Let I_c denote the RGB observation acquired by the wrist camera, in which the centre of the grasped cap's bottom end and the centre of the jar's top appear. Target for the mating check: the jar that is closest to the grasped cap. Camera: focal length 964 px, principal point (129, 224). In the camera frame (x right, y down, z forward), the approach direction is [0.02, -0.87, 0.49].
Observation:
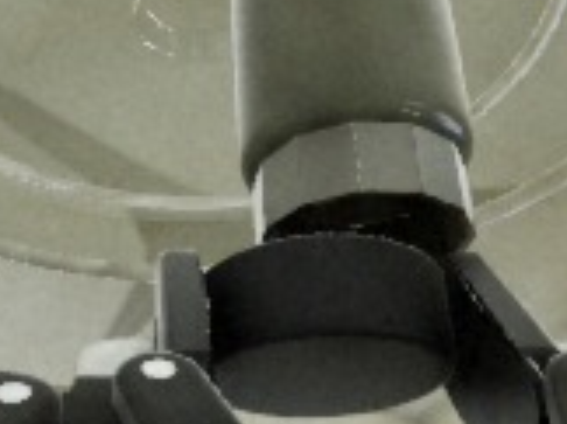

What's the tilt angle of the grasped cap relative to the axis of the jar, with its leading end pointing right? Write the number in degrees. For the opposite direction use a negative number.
0
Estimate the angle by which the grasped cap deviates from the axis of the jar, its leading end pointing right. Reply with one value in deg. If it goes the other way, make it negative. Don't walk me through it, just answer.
0
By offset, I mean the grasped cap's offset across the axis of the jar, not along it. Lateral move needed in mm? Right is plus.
9.1 mm
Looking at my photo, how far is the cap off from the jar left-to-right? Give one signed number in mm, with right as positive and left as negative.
-9.1 mm
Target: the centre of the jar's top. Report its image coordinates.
(364, 245)
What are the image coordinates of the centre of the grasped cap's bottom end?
(314, 287)
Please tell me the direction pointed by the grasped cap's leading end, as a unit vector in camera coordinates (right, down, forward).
[0.01, -0.88, 0.48]
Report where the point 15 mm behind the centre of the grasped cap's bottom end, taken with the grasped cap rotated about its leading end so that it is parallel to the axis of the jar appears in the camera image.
(322, 369)
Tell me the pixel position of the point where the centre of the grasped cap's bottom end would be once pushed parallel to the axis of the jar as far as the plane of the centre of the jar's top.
(312, 255)
